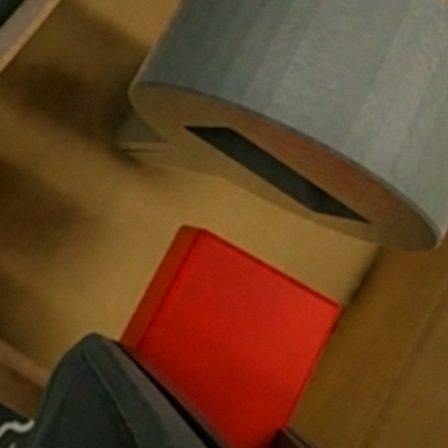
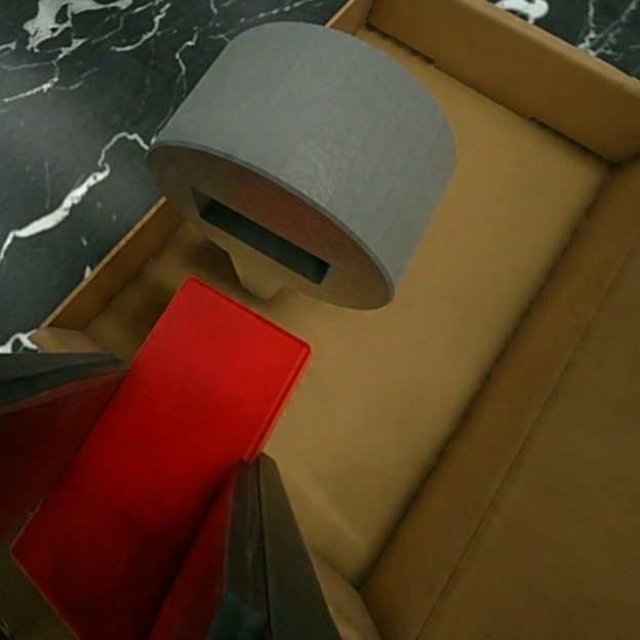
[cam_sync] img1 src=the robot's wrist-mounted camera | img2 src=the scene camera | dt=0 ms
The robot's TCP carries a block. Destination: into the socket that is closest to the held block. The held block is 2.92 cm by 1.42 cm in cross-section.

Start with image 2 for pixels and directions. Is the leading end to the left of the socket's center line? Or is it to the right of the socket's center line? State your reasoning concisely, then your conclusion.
Leading end at (252, 313), socket at (258, 239)
Gap along the axis ≈ 14.1 mm
Pushed straight in, it lands at (285, 259)
Its miss has a component of 33.1 px to the right
Scale that way ≈ 4.59 px/mm
Offset = 33.1 / 4.59 = 7.2 mm
Final answer: right
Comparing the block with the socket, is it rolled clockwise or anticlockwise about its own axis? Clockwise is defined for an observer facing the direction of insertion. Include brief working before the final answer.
Across its leading end, its midline runs from (198, 282) to (314, 350)
Matched to the socket, that would run from (195, 278) to (313, 351)
So it's rolled about 12° anticlockwise
Final answer: anticlockwise
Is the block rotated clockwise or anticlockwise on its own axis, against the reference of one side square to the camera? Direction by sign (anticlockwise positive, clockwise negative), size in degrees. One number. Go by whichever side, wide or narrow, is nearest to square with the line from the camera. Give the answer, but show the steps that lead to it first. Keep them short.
Across its leading end, its midline runs from (198, 282) to (314, 350)
Square to the camera, that would run from (195, 278) to (312, 351)
So it's rolled about 15° anticlockwise
Final answer: 15
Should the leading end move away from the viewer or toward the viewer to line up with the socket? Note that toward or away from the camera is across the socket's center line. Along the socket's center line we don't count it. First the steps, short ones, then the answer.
Image 2: leading end at (252, 313), socket at (258, 239)
Image 1: leading end at (261, 262), socket at (277, 174)
Let g be the gap along the axis, d the offset away from image 2's camera, and s the offset to the right in image 2
s ≈ 7.2 mm
In image 2 it looks 14.1 mm out along the axis: 0.96 g + 0.28 d - 0.01 s = 14.1
In image 1 it looks 4.3 mm across the axis (right is positive): -0.6 d + 0.8 s = 4.3
Solving: g = 14.1 mm, d = 2.4 mm
Final answer: toward
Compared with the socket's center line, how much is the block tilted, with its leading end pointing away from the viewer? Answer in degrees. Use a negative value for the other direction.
-1
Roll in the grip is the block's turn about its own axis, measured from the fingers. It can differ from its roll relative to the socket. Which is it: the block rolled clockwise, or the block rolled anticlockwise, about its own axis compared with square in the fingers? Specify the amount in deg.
anticlockwise, 12°
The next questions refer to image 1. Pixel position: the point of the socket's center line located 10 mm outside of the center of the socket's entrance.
(251, 226)
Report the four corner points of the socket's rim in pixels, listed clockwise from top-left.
(180, 125), (230, 127), (374, 224), (313, 212)
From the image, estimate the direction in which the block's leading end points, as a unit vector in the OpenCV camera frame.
[0.46, -0.86, 0.23]
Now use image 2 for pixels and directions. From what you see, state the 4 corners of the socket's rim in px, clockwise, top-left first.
(189, 185), (336, 267), (318, 286), (200, 217)
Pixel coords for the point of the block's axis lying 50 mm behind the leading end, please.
(112, 549)
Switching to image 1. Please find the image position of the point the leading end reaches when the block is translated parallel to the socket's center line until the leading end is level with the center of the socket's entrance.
(295, 192)
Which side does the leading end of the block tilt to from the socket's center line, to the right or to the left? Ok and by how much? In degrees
right, 1°
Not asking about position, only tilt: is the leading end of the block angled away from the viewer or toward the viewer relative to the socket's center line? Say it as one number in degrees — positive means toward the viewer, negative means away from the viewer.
1
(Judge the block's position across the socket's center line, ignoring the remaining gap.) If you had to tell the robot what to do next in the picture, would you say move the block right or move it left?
I'd say move it left.
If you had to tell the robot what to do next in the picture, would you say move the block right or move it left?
I'd say move it left.
